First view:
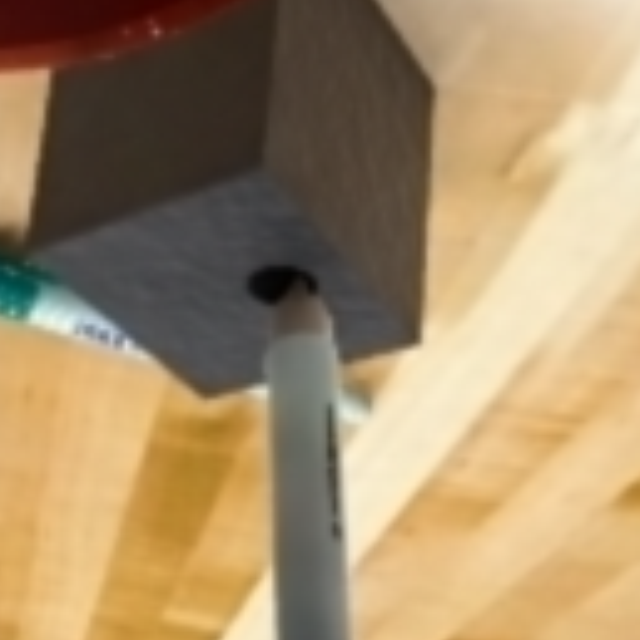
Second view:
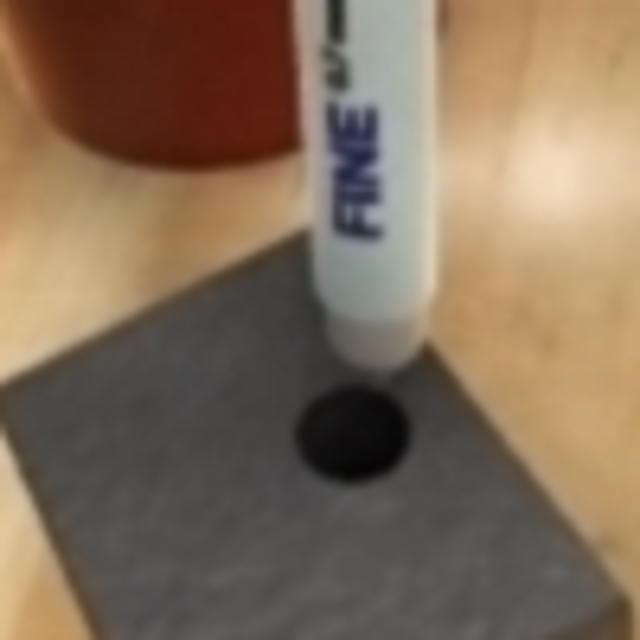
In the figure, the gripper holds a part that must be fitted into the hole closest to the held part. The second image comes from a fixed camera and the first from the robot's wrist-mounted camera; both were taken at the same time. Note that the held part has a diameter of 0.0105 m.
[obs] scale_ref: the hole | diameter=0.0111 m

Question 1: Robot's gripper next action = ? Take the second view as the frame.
Swing the part's tail end 7 degrees left and 6 degrees closer to the camera, pivoting on its leading end. Move the part 3 mm left and 4 mm closer to the camera. Then guide it straight in.
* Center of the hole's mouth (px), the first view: (281, 286)
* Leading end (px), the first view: (298, 278)
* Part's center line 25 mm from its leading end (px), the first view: (304, 412)
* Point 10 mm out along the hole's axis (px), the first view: (276, 342)
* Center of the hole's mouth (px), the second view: (352, 433)
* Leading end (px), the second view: (378, 386)
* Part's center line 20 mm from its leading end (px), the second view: (373, 239)
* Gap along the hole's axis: 1 mm
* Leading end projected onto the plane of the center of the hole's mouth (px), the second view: (380, 393)
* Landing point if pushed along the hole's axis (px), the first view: (298, 270)
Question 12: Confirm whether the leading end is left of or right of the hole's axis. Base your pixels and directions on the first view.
Right
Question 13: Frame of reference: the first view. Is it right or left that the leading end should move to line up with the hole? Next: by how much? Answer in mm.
2 mm left
